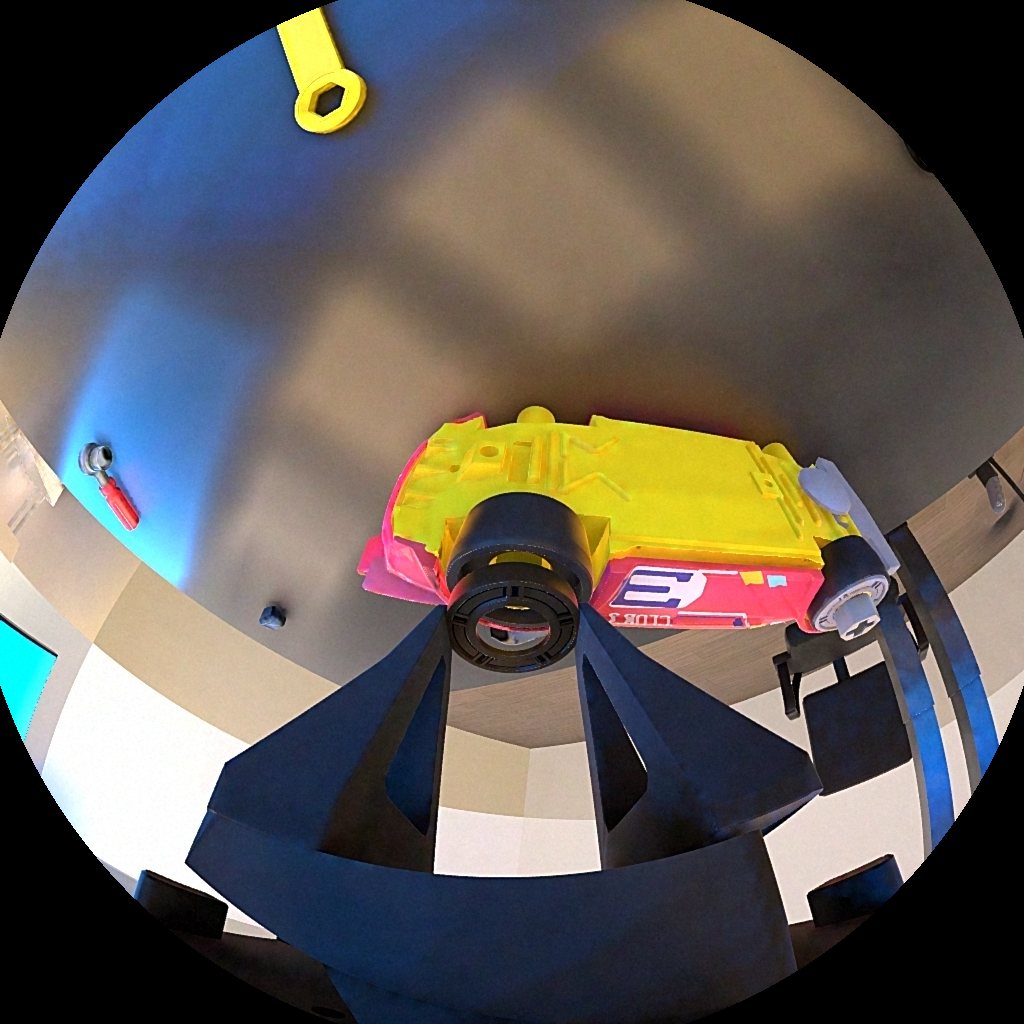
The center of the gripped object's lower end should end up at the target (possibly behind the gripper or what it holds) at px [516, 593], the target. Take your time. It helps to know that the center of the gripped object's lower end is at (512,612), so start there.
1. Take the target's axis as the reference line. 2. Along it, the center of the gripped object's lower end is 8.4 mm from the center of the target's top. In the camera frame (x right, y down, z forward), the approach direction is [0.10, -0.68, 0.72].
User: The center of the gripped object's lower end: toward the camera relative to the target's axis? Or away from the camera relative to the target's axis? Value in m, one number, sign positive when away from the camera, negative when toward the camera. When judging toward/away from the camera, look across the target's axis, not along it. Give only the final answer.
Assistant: -0.002
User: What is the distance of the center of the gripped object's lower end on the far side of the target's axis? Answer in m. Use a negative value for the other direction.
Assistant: -0.002
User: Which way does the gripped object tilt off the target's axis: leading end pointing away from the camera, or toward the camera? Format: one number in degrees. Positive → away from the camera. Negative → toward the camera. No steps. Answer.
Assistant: +15
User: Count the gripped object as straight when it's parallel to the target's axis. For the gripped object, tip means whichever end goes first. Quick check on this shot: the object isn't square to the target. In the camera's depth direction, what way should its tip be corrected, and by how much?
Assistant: Toward the camera, 15°
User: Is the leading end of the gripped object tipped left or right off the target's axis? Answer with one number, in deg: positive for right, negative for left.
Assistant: -6
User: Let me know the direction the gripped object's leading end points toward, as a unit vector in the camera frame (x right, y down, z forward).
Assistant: [-0.01, -0.49, 0.87]
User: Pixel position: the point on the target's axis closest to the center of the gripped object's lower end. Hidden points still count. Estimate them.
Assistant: (514,615)
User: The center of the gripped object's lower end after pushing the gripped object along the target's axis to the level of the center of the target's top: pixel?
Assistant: (515,589)
